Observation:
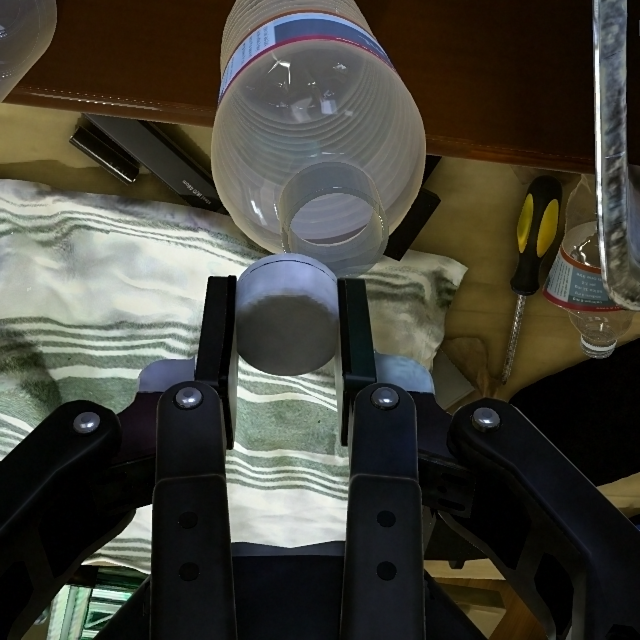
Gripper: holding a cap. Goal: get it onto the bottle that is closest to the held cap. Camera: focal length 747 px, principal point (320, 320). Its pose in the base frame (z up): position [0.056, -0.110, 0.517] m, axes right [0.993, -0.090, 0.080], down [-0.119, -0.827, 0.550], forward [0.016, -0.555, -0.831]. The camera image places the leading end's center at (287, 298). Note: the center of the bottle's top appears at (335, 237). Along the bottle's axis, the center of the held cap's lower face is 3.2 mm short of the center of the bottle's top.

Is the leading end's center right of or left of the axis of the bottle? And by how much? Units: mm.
13.5 mm left

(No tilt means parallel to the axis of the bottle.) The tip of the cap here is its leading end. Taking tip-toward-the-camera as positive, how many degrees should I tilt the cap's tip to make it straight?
-2 degrees

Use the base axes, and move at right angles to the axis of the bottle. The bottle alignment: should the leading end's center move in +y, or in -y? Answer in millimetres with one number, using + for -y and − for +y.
-13.4

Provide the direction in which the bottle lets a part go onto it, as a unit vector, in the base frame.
[0.00, 0.00, -1.00]

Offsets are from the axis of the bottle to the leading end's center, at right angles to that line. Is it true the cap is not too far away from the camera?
No

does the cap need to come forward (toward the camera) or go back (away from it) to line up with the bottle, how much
forward, 13.0 mm

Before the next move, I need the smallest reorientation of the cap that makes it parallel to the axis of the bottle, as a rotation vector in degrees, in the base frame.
[-2, 4, 0]

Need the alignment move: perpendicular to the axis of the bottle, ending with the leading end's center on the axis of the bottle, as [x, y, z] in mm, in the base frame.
[13.2, 13.4, 0.0]

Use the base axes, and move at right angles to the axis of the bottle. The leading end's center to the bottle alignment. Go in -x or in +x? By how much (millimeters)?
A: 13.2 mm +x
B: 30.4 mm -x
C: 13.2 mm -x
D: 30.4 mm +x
A

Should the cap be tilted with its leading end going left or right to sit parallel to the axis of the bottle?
Left

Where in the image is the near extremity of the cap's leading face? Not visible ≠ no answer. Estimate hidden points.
(279, 251)

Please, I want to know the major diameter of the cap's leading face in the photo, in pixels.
108

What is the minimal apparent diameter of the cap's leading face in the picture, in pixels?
88

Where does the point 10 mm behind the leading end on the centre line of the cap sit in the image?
(287, 322)

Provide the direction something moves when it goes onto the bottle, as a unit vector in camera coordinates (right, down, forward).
[-0.08, -0.55, 0.83]

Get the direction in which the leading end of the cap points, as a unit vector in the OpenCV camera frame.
[-0.02, -0.58, 0.81]

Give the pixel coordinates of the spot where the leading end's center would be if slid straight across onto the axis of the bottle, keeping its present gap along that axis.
(336, 243)

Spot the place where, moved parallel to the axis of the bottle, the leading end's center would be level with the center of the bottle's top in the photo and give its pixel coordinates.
(287, 291)

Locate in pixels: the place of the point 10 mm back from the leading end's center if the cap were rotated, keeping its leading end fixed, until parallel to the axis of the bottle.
(289, 320)
